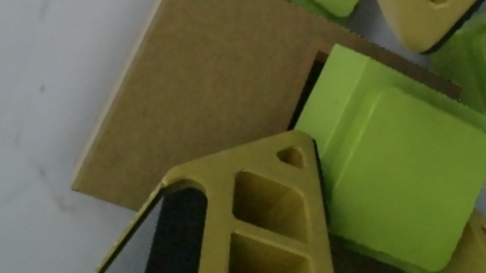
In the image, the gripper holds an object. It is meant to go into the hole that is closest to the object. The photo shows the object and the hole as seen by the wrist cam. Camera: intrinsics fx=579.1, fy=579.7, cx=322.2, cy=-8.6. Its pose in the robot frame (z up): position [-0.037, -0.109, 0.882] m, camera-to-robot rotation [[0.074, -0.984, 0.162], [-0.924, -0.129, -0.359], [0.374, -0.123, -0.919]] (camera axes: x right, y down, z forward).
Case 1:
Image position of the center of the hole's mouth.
(353, 144)

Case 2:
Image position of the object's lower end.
(365, 142)

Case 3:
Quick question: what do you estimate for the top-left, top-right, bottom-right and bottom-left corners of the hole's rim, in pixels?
(318, 49), (432, 103), (388, 238), (262, 191)

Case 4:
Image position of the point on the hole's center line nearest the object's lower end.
(371, 149)

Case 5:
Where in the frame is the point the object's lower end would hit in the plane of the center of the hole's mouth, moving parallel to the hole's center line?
(348, 137)

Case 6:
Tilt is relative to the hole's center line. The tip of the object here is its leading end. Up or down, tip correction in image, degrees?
Down 11°

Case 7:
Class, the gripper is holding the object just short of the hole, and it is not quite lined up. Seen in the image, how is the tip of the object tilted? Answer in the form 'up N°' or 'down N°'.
up 11°

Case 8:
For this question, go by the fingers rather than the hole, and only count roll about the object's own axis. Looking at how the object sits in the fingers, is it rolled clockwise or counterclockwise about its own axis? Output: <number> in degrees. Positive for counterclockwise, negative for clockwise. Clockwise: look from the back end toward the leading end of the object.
-1

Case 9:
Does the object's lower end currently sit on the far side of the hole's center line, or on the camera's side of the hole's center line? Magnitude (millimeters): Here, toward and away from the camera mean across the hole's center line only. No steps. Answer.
camera's side, 1.6 mm

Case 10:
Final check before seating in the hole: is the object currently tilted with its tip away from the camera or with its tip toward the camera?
It is tilted with its tip 2° away from the camera.

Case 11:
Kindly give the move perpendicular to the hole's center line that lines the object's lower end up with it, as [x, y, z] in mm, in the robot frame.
[-1.4, -1.4, 0.0]

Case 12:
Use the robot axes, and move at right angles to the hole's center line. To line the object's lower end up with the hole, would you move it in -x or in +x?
-x

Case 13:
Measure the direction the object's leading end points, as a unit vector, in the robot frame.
[0.18, -0.08, -0.98]

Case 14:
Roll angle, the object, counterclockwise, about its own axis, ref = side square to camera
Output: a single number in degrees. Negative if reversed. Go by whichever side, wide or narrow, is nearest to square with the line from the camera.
13

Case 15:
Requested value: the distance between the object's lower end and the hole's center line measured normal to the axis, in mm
2.0 mm
